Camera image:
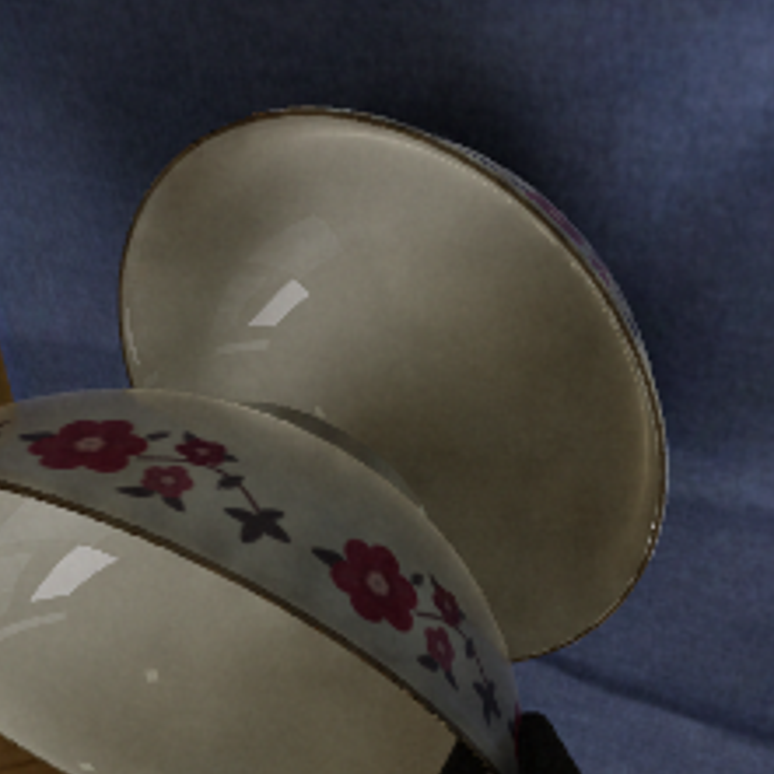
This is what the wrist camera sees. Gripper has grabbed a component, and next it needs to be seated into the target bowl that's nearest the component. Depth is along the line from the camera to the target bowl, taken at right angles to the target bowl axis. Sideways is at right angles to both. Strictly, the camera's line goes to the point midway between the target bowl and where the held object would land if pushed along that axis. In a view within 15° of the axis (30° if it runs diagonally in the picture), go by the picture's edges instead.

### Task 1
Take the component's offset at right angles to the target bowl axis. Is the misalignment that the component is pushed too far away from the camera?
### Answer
Yes
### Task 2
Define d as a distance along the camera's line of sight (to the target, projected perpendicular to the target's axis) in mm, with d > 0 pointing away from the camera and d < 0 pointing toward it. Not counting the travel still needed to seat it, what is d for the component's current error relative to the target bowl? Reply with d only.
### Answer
5.3
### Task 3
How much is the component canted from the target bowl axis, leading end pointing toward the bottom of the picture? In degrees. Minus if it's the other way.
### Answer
-13
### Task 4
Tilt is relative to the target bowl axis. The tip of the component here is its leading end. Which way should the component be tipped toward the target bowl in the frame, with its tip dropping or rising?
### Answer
dropping
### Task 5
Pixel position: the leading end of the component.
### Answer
(306, 500)
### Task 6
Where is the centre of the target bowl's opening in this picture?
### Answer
(366, 433)
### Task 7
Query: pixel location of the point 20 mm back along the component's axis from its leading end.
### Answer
(240, 612)
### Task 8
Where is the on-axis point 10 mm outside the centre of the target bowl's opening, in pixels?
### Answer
(331, 468)
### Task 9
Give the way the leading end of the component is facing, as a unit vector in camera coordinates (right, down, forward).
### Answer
[0.33, -0.75, 0.57]
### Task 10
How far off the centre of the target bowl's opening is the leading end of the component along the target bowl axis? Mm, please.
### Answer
13.0 mm
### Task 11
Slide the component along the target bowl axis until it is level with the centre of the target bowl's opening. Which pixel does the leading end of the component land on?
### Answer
(352, 454)
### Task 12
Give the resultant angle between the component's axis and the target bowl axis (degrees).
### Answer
15
